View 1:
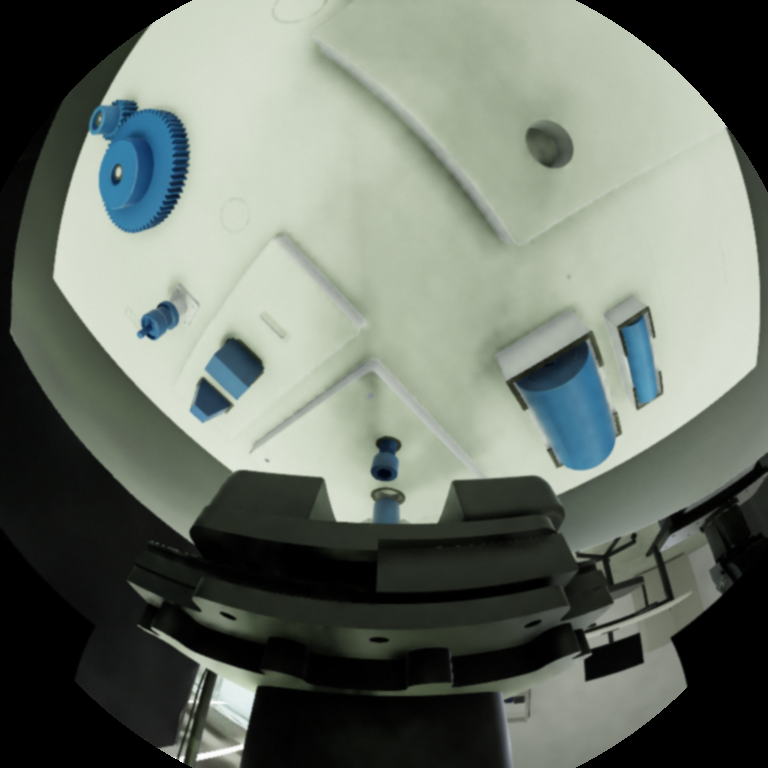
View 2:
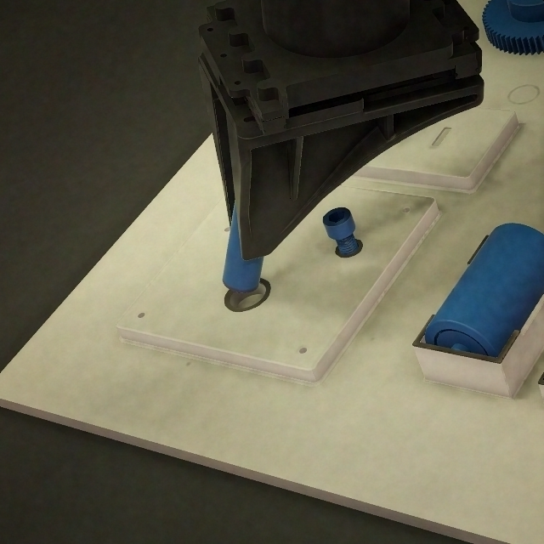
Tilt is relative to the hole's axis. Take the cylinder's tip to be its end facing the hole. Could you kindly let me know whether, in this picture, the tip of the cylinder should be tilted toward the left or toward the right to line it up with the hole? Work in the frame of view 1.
The tip should be tilted toward the right.
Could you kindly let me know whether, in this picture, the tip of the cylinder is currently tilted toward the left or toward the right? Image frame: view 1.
The tip is tilted toward the left.
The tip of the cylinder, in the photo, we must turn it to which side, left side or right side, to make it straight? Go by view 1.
right
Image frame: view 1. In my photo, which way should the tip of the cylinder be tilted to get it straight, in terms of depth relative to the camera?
Toward the camera
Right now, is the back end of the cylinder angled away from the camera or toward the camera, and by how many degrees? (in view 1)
Toward the camera, 27 degrees
